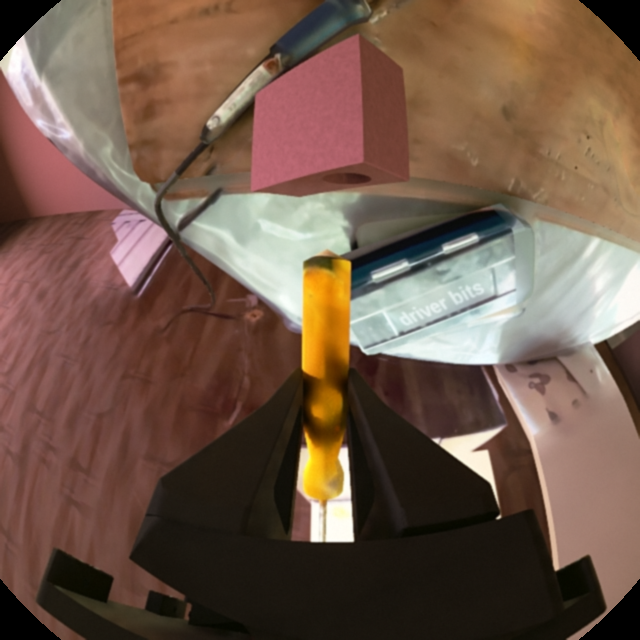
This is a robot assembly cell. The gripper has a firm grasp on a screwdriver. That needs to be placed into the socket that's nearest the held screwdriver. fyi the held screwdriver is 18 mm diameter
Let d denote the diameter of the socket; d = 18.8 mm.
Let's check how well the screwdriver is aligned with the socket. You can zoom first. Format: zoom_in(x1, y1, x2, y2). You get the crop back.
zoom_in(130, 40, 450, 360)
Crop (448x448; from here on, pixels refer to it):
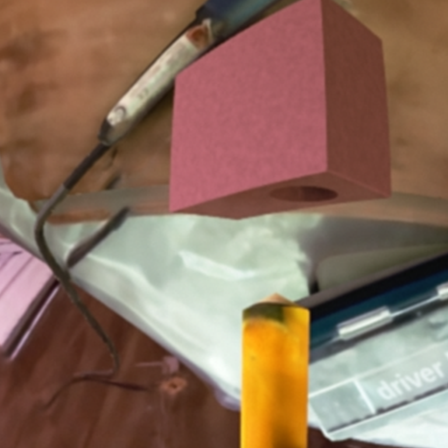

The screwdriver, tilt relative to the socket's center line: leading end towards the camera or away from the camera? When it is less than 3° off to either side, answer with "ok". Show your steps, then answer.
Leading end at x=275, y=292
30 mm back along its center line: x=274, y=402
If it were straight, that would be at x=274, y=399
The difference has a component of 5.7 px towards the camera
At about 1.0 px/mm, that's 5.7 / 1.0 = 5.7 mm
Its back end leans asin(5.7 / 30) = 11° that way, so its leading end points away from the camera
Answer: Away

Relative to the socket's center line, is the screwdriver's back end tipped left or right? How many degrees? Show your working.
Leading end at x=275, y=292
30 mm back along its center line: x=274, y=402
If it were straight, that would be at x=274, y=399
The difference has a component of 0.7 px right
At about 3.59 px/mm, that's 0.7 / 3.59 = 0.2 mm
Its back end leans asin(0.2 / 30) = 0° that way
Answer: 0°

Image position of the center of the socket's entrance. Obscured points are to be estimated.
x=303, y=194

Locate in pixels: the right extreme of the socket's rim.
x=338, y=195

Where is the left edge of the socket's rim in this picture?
x=268, y=194

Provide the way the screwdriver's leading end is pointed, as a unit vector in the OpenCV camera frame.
[0.01, -1.00, -0.07]

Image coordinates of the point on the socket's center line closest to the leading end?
x=302, y=293

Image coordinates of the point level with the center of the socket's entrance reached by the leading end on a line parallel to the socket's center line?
x=276, y=194
